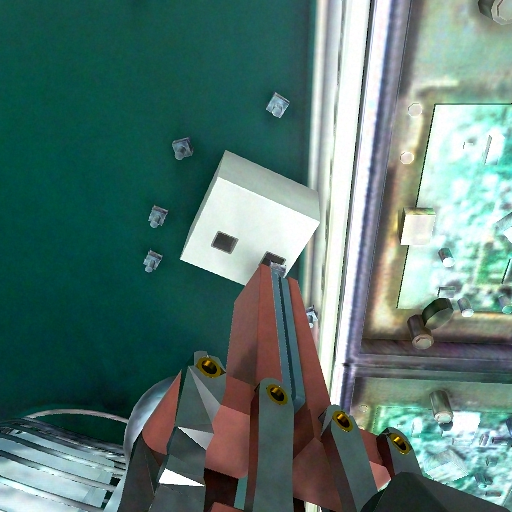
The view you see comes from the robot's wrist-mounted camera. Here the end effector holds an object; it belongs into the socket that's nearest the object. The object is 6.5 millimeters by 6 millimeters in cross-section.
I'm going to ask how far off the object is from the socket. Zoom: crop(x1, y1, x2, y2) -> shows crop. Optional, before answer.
crop(230, 210, 330, 310)
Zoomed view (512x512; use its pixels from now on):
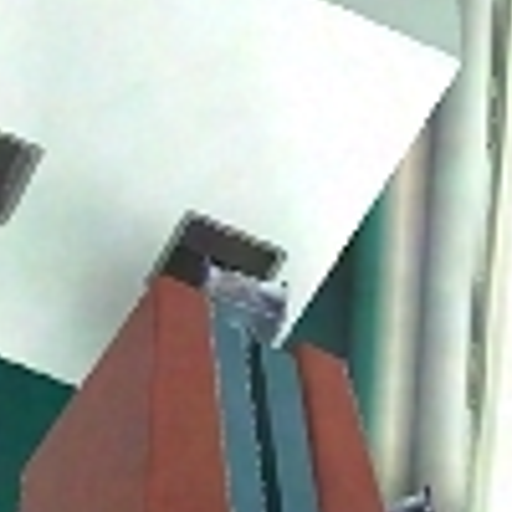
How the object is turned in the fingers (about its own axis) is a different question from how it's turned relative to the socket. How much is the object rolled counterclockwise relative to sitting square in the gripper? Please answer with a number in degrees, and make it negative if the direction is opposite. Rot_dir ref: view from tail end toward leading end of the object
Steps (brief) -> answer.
Across its leading end, its midline runs from (194, 279) to (275, 305)
Square in the fingers, that would run from (198, 273) to (271, 311)
So it's rolled about 11° counterclockwise
Answer: 11
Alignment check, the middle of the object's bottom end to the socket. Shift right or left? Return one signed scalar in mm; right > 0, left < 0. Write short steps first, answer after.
Leading end at (235, 292), socket at (215, 269)
Gap along the axis ≈ 3.3 mm
Pushed straight in, it lands at (236, 267)
Its miss has a component of 20.5 px right
Scale that way ≈ 13.1 px/mm
Offset = 20.5 / 13.1 = 1.6 mm
Answer: -1.6
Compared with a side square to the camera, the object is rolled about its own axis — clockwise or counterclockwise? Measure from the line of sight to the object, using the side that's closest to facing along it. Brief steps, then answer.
Across its leading end, its midline runs from (194, 279) to (275, 305)
Square to the camera, that would run from (191, 289) to (278, 295)
So it's rolled about 18° clockwise
Answer: Clockwise
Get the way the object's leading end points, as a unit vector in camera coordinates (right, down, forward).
[0.08, -0.62, 0.78]
